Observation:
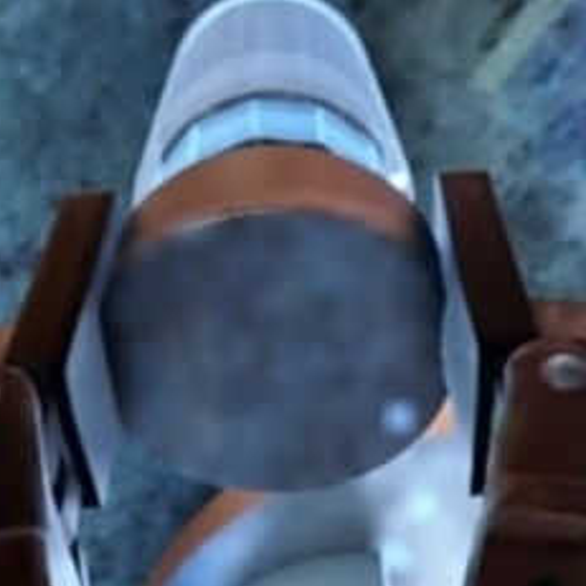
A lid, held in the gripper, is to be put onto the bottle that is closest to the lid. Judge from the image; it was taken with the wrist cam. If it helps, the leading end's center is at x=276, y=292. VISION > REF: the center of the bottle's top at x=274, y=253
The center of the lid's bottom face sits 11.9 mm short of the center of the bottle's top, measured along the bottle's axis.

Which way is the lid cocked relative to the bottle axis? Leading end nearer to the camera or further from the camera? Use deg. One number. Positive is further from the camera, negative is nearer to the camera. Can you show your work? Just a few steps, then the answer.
If it were straight, the lid would be seen about 27° from end-on
It's seen about 35° from end-on
Its back end leans 35 - 27 = 8° further from the camera, so its leading end points nearer to the camera
Answer: -8

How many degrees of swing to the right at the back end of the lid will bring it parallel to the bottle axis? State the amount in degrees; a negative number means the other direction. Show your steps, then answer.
Leading end at x=276, y=292
10 mm back along its center line: x=276, y=339
If it were straight, that would be at x=277, y=329
The difference has a component of 1.7 px to the left
At about 8.4 px/mm, that's 1.7 / 8.4 = 0.2 mm
Its back end leans asin(0.2 / 10) = 1° that way, so its leading end points to the right
Answer: +1
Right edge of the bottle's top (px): x=407, y=249
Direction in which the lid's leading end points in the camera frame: [0.04, -0.41, 0.91]
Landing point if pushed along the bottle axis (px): x=276, y=253
